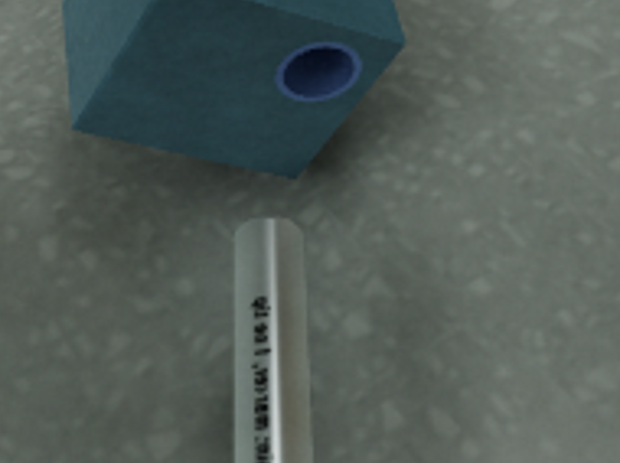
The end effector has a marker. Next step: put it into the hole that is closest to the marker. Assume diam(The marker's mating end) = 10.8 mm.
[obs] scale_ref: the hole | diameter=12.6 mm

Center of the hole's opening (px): (318, 72)
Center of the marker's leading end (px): (268, 232)
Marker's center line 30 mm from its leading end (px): (272, 408)
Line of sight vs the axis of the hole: 49°
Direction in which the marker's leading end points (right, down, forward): [-0.02, -0.75, 0.67]
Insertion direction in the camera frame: [-0.16, -0.73, 0.67]
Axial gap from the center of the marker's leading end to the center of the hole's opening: 33.0 mm
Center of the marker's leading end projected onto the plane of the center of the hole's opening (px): (238, 77)
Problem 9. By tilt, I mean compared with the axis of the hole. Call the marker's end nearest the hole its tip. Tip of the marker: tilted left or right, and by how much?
Right by 8°
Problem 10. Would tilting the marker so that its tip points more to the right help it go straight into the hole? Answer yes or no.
no
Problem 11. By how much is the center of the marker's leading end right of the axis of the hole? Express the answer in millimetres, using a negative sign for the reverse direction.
-13.8
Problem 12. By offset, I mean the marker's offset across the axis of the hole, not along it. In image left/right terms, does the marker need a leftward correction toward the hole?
No
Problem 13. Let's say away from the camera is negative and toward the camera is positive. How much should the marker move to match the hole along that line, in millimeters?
-3.2 mm
